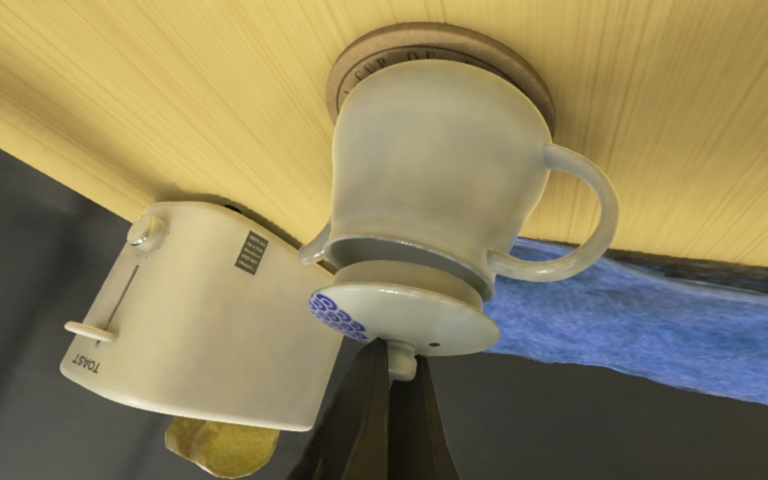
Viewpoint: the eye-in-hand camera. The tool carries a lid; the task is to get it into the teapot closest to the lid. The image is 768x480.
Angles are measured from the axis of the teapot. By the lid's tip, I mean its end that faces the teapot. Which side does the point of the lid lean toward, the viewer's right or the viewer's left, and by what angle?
The viewer's left, 5°
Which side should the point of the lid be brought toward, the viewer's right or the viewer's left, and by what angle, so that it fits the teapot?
The viewer's right, 5°
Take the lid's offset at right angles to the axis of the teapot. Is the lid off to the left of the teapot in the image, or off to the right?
It's off to the right.
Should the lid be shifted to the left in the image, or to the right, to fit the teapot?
It should be shifted to the left.
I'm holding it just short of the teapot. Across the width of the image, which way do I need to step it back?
To the left.
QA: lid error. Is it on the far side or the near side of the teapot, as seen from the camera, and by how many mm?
Near side, 2 mm
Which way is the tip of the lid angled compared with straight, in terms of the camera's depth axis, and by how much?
Away from the camera, 7°
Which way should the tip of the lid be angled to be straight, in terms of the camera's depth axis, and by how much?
Toward the camera, 7°
